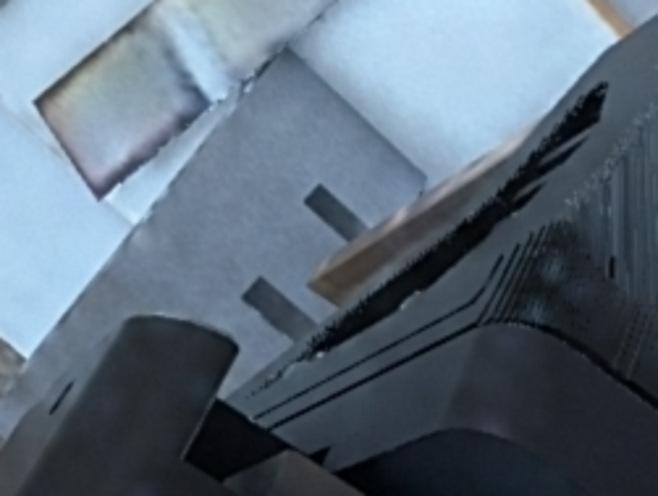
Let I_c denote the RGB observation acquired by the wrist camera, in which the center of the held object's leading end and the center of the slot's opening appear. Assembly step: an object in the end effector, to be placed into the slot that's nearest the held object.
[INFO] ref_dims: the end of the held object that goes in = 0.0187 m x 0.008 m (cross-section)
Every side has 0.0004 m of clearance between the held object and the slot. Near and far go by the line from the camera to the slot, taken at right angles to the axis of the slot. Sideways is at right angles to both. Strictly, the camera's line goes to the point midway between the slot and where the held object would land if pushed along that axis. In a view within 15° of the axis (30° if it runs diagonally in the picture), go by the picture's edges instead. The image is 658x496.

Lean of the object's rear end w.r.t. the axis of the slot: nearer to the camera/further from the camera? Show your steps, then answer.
Leading end at [350, 296]
10 mm back along its center line: [374, 282]
If it were straight, that would be at [380, 276]
The difference has a component of 7.4 px nearer to the camera
At about 3.57 px/mm, that's 7.4 / 3.57 = 2.1 mm
Its rear end leans asin(2.1 / 10) = 12° that way, so its leading end points further from the camera
Final answer: nearer

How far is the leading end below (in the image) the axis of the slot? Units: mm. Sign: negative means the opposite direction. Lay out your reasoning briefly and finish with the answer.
Leading end at [350, 296], slot at [282, 314]
Gap along the axis ≈ 22.8 mm
Pushed straight in, it lands at [288, 339]
Its miss has a component of 23.8 px toward the bottom of the picture
Scale that way ≈ 4.66 px/mm
Offset = 23.8 / 4.66 = 5.1 mm
Final answer: 5.1

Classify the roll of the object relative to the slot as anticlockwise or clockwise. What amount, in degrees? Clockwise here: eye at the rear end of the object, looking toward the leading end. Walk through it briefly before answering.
Across its leading end, its midline runs from [312, 271] to [387, 321]
Matched to the slot, that would run from [314, 267] to [384, 325]
So it's rolled about 6° anticlockwise
Final answer: 6° anticlockwise

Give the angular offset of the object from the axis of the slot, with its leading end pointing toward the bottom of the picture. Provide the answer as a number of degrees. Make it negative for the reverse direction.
-2

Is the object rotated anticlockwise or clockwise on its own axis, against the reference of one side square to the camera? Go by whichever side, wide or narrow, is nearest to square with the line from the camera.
anticlockwise

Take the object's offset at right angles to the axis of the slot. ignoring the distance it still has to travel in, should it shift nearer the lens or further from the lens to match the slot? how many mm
further from the lens, 2.7 mm
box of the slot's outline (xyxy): [240, 277, 322, 351]
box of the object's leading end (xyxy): [305, 261, 393, 331]
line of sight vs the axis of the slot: 41°
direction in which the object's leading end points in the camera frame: [-0.52, 0.30, 0.80]
